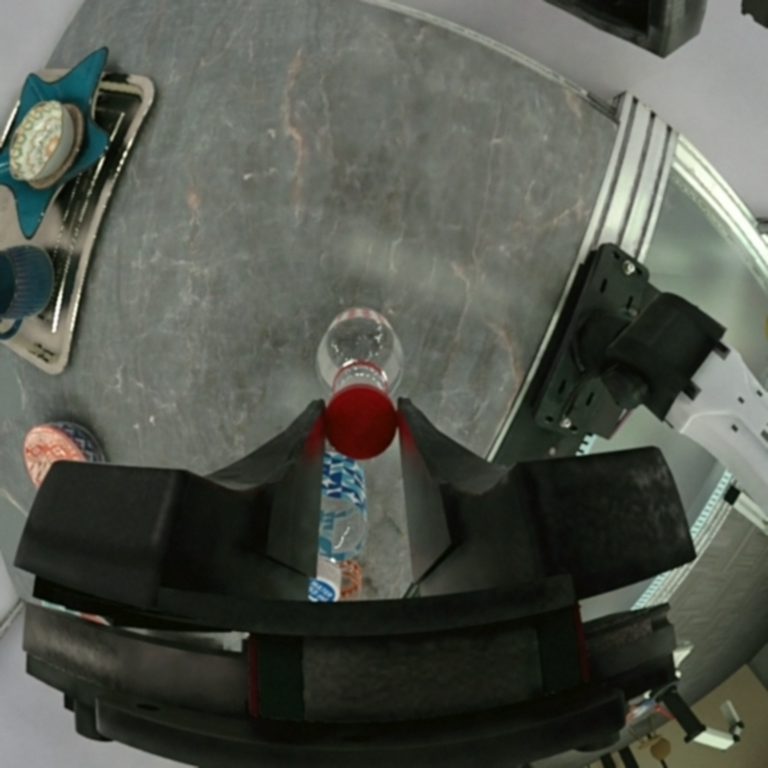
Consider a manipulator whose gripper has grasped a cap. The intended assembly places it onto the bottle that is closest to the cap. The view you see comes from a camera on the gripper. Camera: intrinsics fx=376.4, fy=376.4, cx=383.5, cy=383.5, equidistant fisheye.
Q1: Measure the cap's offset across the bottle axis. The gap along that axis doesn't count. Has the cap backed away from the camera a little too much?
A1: No

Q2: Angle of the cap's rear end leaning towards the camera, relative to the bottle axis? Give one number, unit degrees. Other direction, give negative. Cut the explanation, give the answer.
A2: 10

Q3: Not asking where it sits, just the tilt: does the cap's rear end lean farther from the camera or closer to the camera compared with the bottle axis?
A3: closer
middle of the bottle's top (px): (360, 396)
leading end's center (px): (360, 419)
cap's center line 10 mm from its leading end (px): (360, 424)
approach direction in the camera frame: [-0.06, -0.28, 0.96]
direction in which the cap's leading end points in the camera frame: [-0.06, -0.12, 0.99]
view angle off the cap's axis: 12 degrees
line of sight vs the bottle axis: 18 degrees
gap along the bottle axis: 33.9 mm
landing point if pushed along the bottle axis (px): (360, 393)
